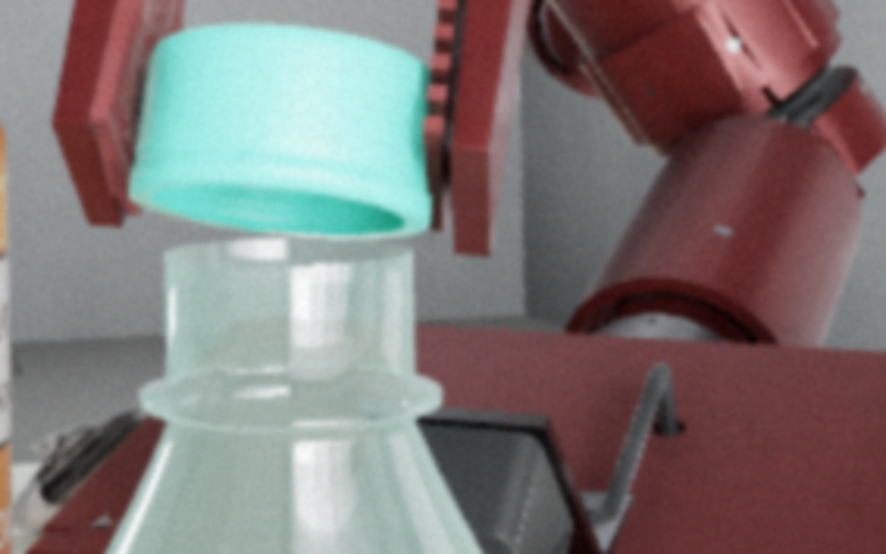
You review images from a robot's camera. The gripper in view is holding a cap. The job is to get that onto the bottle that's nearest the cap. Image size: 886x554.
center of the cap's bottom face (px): (278, 211)
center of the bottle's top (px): (290, 385)
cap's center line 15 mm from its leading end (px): (291, 79)
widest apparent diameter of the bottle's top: 302 px
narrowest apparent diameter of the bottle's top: 55 px
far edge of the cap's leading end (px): (274, 234)
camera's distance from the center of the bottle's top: 20.0 cm
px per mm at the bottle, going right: 9.0
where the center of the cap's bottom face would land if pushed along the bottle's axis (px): (281, 389)
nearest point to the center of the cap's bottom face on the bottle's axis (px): (287, 209)
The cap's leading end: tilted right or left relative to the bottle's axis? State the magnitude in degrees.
left, 7 deg
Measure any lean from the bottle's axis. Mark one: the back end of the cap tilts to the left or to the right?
right
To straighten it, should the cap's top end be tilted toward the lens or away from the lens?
Toward the lens, 14 degrees.
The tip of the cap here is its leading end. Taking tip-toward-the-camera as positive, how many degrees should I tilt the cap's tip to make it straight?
-14 degrees
